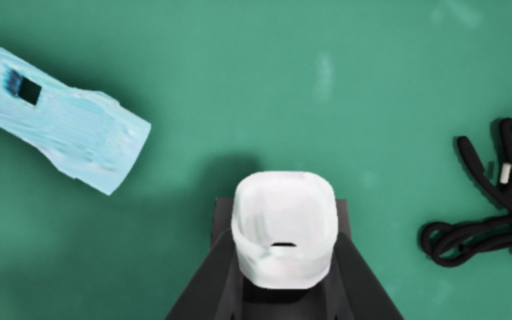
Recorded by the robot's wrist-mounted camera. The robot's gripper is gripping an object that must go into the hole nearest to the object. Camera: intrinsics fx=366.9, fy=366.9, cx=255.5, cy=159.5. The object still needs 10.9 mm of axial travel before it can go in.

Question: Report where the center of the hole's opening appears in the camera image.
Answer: (270,262)
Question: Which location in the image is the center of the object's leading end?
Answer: (283,255)
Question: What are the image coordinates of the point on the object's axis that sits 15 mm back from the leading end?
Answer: (284,212)
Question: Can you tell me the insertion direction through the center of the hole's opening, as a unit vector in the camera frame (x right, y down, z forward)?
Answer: [0.05, 0.61, 0.79]
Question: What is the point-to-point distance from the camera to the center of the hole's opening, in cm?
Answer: 9.6 cm
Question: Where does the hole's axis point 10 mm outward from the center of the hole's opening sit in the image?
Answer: (269,245)
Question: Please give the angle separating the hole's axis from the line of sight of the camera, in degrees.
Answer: 22.0 degrees
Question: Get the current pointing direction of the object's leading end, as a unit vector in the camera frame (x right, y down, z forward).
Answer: [0.05, 0.73, 0.68]
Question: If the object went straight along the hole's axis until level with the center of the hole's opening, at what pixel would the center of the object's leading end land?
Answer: (283,273)
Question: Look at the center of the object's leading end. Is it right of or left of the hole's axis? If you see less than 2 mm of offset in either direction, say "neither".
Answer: right
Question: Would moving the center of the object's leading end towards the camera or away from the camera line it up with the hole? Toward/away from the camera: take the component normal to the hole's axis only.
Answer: away
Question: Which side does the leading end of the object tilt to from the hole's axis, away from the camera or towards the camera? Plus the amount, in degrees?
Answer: towards, 9.7 degrees
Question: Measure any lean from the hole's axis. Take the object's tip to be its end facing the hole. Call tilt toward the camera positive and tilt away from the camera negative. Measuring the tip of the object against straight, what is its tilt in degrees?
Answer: +9.7°
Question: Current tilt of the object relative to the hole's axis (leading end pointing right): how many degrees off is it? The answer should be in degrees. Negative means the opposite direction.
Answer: -0.3
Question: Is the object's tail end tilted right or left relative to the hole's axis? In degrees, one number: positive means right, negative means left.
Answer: 0.3
